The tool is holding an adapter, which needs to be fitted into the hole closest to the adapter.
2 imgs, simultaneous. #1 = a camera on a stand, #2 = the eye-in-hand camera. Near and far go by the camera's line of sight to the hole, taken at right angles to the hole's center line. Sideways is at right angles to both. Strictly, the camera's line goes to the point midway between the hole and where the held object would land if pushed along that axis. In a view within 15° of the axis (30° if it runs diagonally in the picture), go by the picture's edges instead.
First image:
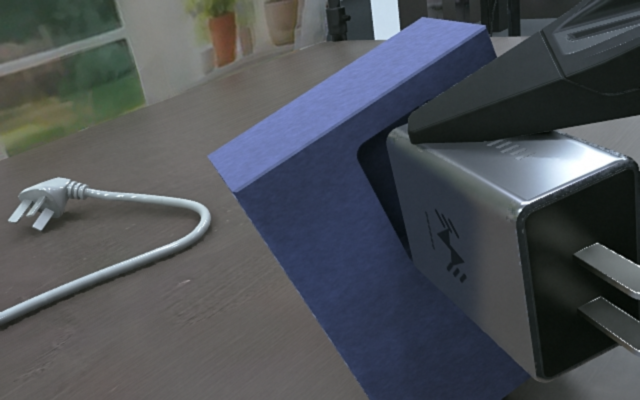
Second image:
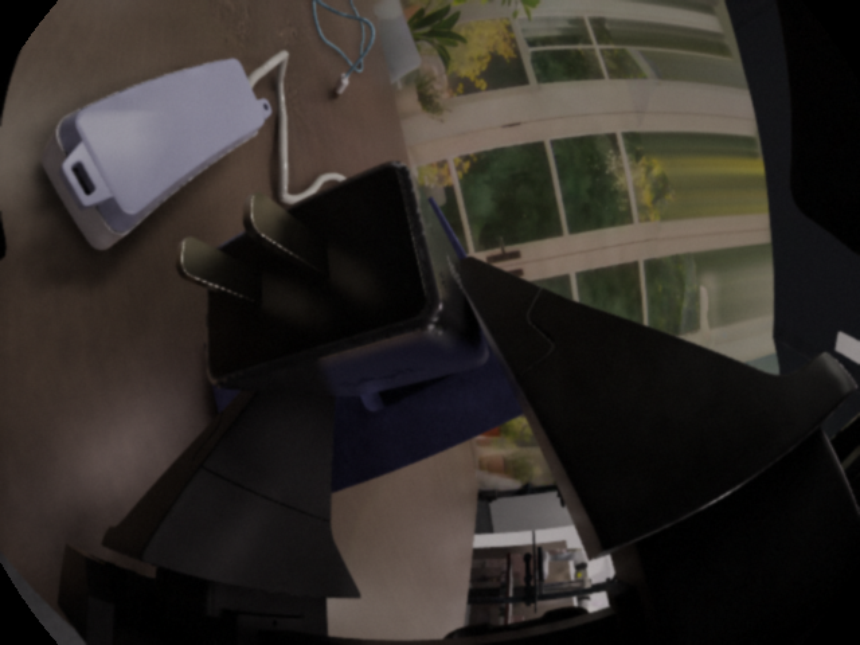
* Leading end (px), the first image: [444, 187]
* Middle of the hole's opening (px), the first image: [425, 184]
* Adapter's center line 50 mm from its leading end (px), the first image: [579, 274]
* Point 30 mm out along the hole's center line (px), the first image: [487, 222]
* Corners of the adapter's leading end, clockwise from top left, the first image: [381, 131], [477, 93], [498, 234], [414, 272]
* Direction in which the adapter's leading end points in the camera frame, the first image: [-0.34, -0.35, 0.87]
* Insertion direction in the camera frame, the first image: [-0.35, -0.33, 0.88]
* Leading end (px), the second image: [406, 336]
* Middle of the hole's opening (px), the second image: [408, 347]
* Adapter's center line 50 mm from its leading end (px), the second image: [297, 279]
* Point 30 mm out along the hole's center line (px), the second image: [369, 330]
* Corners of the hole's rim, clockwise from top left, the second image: [338, 339], [449, 278], [489, 356], [368, 414]
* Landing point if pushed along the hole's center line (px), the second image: [419, 342]
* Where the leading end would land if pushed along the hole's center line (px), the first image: [420, 173]

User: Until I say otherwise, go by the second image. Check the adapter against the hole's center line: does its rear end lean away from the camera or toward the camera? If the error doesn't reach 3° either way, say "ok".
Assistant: ok

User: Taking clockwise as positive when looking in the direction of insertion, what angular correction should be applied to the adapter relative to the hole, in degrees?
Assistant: -12°

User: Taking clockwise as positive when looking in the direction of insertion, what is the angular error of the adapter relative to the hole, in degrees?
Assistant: 12°

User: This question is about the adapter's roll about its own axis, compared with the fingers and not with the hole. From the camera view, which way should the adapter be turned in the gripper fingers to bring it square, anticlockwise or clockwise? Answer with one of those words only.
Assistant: anticlockwise

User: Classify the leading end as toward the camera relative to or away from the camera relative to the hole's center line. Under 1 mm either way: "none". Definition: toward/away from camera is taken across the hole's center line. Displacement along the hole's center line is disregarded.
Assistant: Toward

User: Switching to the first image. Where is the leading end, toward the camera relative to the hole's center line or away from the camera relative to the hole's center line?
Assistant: Toward

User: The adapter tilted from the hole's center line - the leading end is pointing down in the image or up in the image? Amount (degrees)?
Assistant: Up, 1°
